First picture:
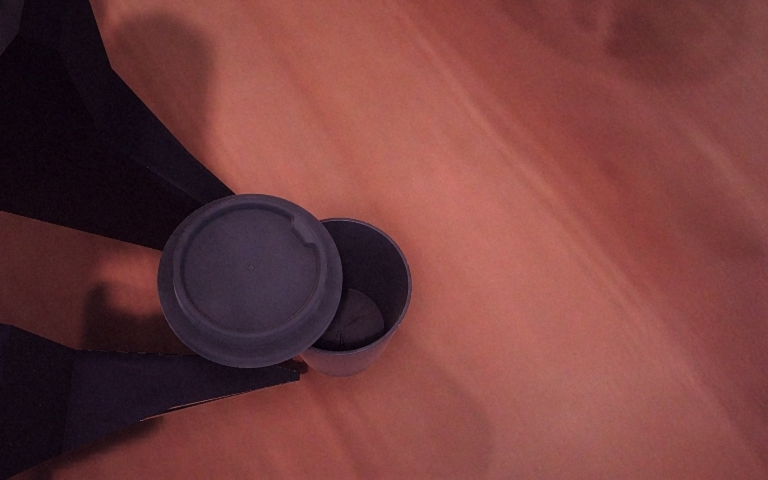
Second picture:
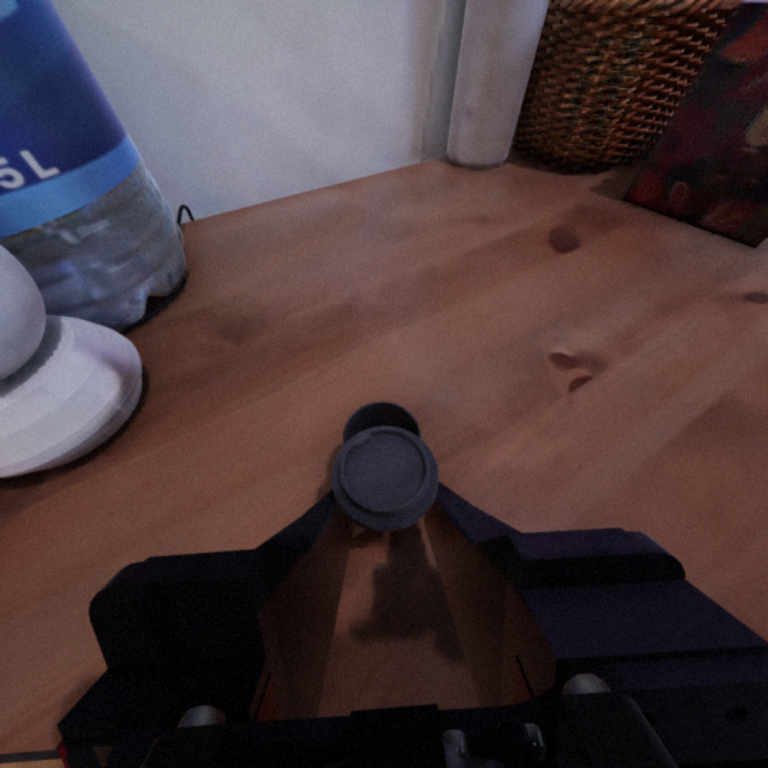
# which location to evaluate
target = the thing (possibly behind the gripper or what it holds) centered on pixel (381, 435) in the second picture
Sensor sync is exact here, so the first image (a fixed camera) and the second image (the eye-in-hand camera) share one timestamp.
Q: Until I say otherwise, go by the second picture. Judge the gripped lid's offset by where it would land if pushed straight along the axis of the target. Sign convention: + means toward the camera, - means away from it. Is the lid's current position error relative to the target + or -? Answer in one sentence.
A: The error is +.
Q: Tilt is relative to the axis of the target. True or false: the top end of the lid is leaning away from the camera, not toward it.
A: True
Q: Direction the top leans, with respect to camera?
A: Away from the camera.
